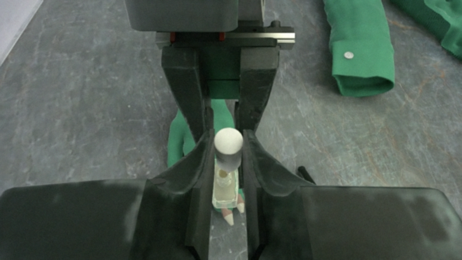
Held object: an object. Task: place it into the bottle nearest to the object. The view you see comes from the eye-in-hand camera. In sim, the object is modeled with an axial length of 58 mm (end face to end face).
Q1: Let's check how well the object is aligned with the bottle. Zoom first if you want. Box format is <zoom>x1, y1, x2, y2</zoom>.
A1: <zoom>190, 120, 290, 220</zoom>
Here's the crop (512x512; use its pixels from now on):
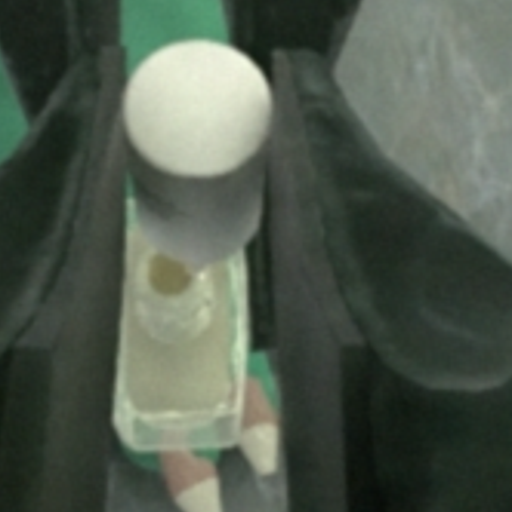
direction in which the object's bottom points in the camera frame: [0.00, 0.43, 0.90]
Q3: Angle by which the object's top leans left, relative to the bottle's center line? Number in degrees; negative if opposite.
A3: -1
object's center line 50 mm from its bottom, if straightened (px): (189, 107)
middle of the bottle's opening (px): (170, 271)
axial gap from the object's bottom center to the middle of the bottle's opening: 2 mm
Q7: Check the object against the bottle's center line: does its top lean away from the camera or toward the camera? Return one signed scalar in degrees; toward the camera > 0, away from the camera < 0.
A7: 4
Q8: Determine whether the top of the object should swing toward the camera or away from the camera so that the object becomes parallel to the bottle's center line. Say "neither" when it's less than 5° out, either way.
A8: neither
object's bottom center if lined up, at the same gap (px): (170, 266)
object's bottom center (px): (199, 266)
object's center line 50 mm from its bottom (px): (197, 134)
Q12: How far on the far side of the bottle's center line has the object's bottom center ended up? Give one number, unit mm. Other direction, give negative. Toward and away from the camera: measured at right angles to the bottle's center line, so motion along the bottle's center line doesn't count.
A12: 0
